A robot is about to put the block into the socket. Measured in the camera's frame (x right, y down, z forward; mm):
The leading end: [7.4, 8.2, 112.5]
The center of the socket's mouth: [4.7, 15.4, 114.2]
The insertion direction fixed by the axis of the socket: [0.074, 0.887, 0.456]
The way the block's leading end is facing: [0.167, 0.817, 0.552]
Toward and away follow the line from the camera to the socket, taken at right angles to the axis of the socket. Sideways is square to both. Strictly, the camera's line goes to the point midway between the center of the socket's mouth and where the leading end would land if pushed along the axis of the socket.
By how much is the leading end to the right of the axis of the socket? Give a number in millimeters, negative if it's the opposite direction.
+3.2
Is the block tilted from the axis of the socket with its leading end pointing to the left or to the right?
Right
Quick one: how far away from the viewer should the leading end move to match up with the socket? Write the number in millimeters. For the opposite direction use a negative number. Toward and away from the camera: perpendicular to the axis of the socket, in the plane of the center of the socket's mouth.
-1.8
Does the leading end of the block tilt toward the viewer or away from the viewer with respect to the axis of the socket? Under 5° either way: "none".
Away
